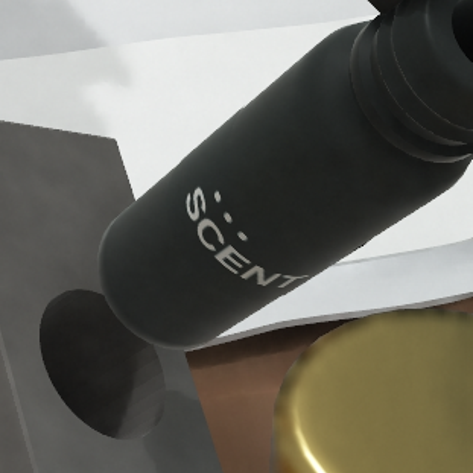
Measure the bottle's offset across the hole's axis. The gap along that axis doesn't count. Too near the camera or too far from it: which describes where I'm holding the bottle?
Too far from it.
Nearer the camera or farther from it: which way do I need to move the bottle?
Nearer the camera.
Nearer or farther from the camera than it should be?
farther
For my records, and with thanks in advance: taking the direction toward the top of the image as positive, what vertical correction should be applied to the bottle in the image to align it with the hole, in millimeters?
-5.8 mm
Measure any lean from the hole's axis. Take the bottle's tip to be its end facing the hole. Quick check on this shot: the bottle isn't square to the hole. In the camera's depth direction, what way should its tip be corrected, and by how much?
Toward the camera, 19°
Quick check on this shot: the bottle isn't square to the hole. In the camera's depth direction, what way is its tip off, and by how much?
Away from the camera, 19°
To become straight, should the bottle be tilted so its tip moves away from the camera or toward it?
It should be tilted so its tip moves toward the camera.
